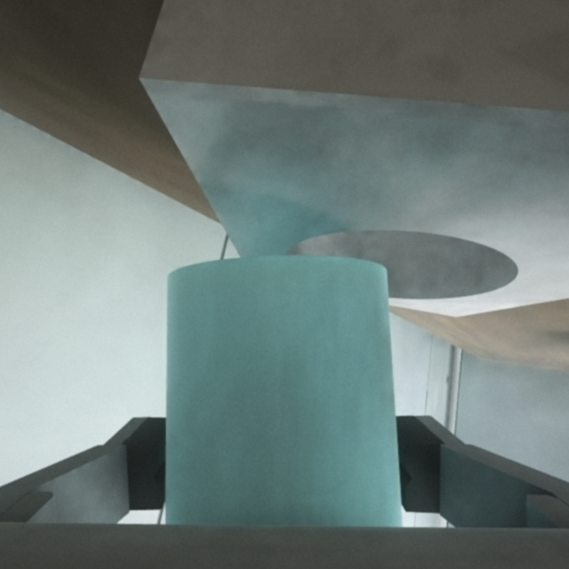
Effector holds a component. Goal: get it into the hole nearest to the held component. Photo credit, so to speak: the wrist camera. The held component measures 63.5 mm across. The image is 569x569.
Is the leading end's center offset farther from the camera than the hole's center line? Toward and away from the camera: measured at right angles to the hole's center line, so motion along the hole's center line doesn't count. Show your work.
Leading end at (275, 279), hole at (381, 274)
Gap along the axis ≈ 9.1 mm
Pushed straight in, it lands at (280, 252)
Its miss has a component of 9.5 px closer to the camera
Scale that way ≈ 1.01 px/mm
Offset = 9.5 / 1.01 = 9.4 mm
=> No
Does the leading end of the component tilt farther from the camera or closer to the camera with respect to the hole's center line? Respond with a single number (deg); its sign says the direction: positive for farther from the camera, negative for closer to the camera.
-7
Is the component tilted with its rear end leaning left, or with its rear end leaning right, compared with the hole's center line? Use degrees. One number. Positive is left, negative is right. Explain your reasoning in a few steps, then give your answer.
Leading end at (275, 279)
50 mm back along its center line: (279, 445)
If it were straight, that would be at (241, 448)
The difference has a component of 34.6 px right
At about 3.44 px/mm, that's 34.6 / 3.44 = 10.1 mm
Its rear end leans asin(10.1 / 50) = 12° that way, so its leading end points left
=> -12
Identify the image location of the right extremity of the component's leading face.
(383, 273)
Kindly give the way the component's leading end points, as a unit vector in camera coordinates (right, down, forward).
[-0.02, -1.00, 0.08]
